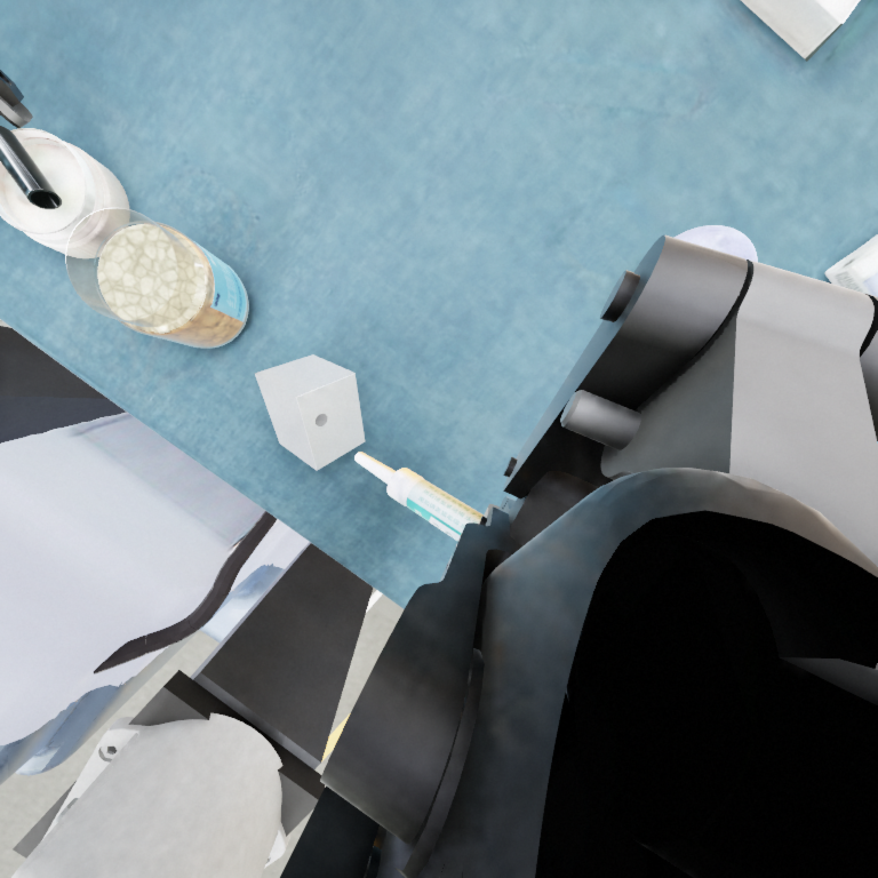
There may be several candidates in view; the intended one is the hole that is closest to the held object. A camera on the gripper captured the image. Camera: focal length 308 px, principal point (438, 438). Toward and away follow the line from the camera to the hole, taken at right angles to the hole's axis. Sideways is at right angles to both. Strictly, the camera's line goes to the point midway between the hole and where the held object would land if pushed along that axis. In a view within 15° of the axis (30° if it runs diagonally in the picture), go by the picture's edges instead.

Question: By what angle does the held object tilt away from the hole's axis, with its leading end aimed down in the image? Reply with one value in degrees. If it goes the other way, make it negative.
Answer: 0
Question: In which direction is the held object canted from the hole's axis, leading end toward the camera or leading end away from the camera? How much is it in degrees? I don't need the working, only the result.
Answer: Away, 1°
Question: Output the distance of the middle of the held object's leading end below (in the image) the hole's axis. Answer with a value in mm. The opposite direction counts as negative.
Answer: +6.6
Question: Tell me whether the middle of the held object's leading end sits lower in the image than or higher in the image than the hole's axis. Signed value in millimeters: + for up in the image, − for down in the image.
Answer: -6.6
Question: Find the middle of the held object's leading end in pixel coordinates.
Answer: (358, 456)
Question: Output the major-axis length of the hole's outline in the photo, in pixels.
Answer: 14 px
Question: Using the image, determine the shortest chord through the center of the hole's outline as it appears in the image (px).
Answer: 11 px
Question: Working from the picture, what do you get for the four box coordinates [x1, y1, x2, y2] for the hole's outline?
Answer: [315, 413, 327, 426]
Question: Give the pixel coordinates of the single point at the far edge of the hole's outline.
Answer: (326, 423)
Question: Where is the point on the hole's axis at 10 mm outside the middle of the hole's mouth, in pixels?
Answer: (331, 426)
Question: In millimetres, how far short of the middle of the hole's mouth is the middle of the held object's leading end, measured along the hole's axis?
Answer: 38.7 mm
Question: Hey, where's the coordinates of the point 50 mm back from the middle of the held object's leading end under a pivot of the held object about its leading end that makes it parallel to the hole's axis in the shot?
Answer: (430, 501)
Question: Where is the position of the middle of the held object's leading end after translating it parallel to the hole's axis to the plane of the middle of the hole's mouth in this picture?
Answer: (316, 429)
